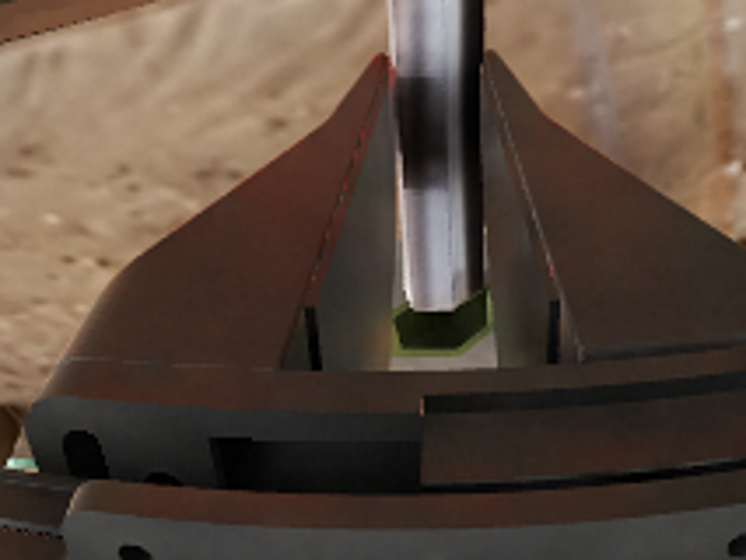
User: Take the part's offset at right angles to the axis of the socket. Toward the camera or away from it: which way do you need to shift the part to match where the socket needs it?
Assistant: Toward

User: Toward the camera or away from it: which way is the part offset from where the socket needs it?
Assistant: Away

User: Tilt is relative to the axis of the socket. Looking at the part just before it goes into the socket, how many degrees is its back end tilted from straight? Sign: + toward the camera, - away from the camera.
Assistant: -3°

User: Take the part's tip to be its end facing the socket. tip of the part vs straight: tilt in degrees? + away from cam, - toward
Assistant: -3°

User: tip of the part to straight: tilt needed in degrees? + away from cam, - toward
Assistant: +3°
